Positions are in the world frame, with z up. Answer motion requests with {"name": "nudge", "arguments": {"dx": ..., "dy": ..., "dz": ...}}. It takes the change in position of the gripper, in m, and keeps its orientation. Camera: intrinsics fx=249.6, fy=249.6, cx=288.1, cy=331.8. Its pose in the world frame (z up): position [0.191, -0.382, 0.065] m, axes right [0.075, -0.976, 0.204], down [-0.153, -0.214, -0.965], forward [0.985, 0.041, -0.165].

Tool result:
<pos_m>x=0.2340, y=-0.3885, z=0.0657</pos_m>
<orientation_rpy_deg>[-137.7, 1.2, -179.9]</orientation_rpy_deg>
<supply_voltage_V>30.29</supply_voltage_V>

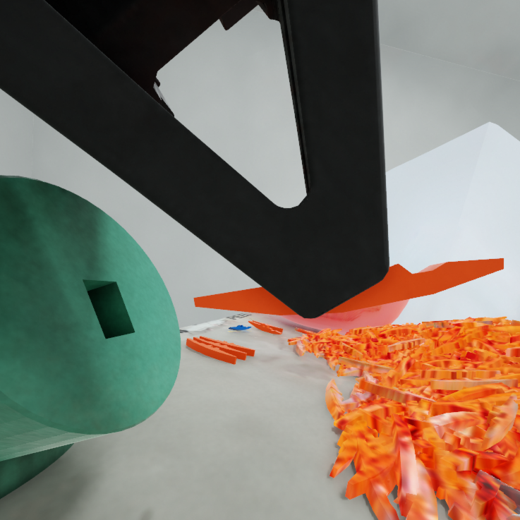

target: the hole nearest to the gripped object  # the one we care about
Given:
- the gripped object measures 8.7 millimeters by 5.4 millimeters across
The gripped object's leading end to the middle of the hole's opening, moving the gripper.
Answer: {"name": "nudge", "arguments": {"dx": 0.0053, "dy": 0.0206, "dz": -0.0058}}

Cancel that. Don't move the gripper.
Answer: {"name": "nudge", "arguments": {"dx": 0.0000, "dy": 0.0000, "dz": 0.0000}}
